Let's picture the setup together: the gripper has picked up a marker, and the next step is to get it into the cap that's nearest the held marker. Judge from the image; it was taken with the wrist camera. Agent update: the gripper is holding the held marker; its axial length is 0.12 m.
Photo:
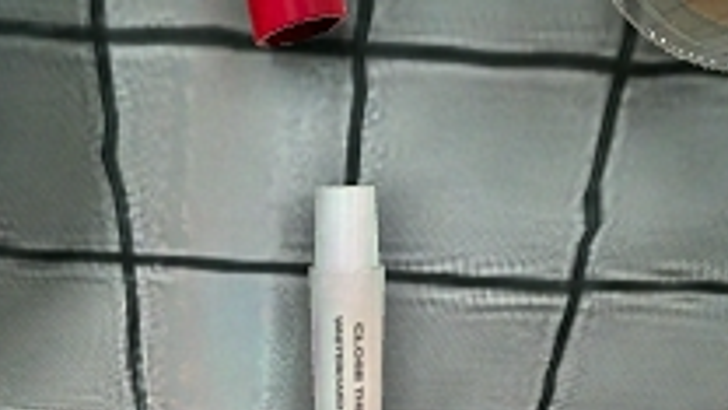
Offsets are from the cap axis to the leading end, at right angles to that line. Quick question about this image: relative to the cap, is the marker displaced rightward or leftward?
It's displaced rightward.

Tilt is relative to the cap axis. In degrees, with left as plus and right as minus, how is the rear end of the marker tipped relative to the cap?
+12°

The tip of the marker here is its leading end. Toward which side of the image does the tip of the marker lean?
Right

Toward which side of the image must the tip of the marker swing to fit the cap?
Left
